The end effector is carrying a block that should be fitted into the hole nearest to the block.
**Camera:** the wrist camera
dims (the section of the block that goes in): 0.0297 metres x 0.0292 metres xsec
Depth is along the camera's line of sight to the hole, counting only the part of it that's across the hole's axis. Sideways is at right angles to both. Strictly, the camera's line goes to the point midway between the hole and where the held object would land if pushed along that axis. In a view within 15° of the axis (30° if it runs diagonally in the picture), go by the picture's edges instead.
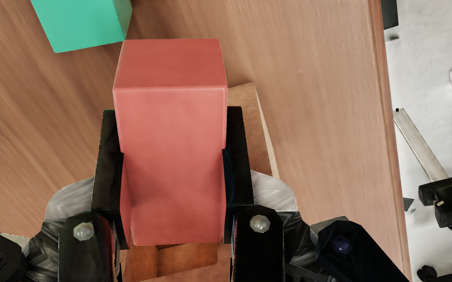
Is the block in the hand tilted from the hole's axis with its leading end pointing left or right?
left
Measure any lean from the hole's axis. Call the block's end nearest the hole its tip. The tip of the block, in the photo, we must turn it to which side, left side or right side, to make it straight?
right
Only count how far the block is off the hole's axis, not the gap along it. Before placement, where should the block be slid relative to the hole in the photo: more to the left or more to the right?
It should be slid more to the left.
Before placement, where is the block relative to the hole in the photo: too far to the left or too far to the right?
It's too far to the right.
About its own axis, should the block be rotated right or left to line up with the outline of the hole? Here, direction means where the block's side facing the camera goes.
left
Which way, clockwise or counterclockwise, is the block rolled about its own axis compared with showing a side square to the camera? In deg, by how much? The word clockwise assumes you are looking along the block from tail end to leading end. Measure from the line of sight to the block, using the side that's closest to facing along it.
2 deg clockwise
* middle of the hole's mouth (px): (171,234)
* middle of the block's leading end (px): (178,212)
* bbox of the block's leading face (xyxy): [133, 183, 222, 247]
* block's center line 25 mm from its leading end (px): (175,158)
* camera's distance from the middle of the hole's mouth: 17.1 cm
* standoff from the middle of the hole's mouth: 8 mm
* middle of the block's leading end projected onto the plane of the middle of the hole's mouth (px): (185,225)
